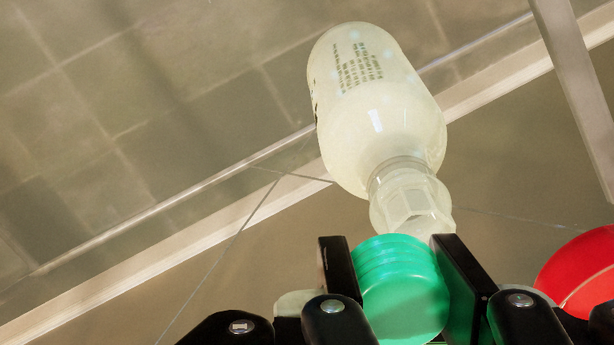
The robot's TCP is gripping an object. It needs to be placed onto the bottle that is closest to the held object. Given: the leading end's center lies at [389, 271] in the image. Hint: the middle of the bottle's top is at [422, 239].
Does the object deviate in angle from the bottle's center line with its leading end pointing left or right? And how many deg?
0.7° right
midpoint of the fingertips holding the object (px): [386, 267]
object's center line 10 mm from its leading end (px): [395, 295]
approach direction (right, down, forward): [-0.05, -0.46, 0.89]
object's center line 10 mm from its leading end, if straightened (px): [395, 294]
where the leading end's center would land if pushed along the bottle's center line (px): [381, 244]
